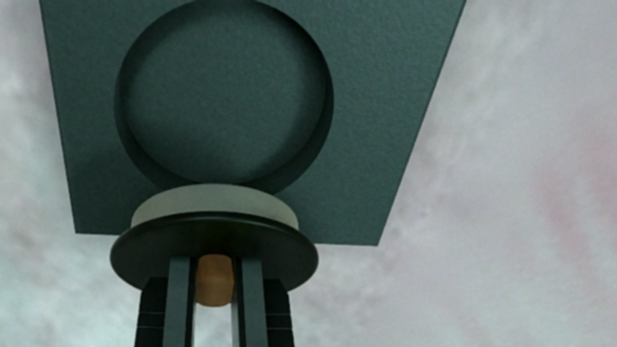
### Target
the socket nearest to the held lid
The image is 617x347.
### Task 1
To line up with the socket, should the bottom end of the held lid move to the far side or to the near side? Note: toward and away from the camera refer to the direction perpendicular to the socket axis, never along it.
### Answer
Near side
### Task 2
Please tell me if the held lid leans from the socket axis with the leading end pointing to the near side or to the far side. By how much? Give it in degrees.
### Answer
Near side, 24.0 degrees
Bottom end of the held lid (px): (214, 227)
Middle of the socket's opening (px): (224, 117)
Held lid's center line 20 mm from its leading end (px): (214, 290)
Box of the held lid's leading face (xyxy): [131, 182, 298, 261]
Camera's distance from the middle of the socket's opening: 14.6 cm
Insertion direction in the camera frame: [-0.02, -0.67, 0.74]
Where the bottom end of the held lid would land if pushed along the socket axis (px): (214, 202)
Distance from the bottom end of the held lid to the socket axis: 28.8 mm
